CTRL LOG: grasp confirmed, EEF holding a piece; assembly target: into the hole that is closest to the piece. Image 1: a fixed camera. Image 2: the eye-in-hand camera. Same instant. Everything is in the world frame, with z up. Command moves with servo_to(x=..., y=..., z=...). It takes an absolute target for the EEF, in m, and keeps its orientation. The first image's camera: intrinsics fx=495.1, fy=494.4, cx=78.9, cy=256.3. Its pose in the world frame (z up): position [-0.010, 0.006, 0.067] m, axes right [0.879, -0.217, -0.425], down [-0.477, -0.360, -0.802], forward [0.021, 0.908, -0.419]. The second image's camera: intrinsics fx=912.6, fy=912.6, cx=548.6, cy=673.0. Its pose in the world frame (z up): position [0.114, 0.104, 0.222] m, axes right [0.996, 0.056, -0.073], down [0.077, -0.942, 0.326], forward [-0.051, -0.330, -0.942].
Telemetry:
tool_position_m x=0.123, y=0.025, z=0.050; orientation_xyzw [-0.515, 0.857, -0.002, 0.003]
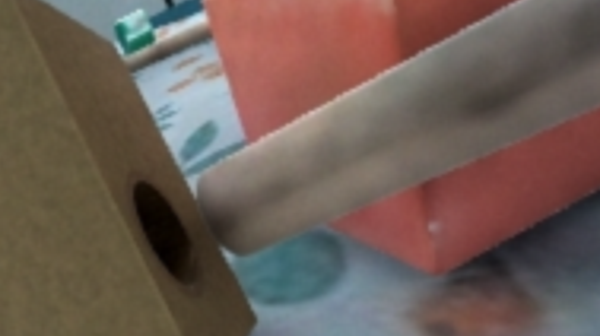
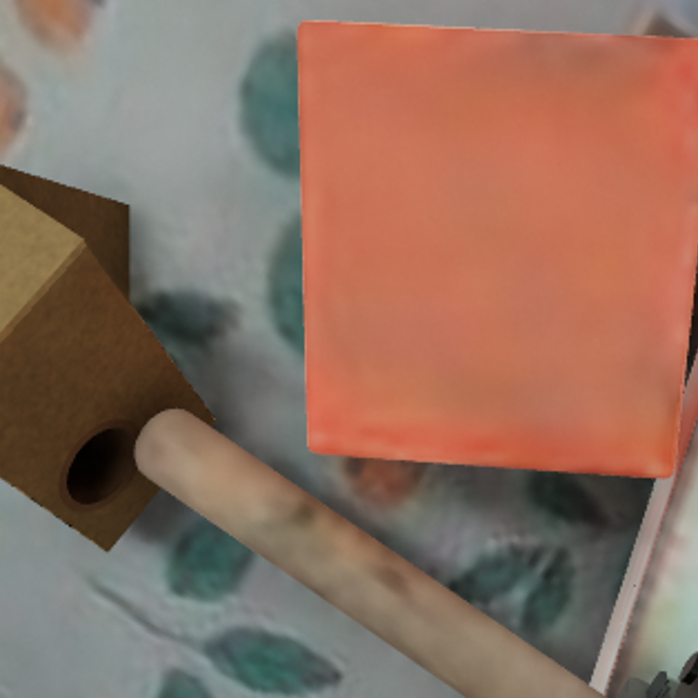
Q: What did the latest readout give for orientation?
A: [-0.515, 0.857, -0.002, 0.003]

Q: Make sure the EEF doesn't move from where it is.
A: servo_to(x=0.123, y=0.025, z=0.050)
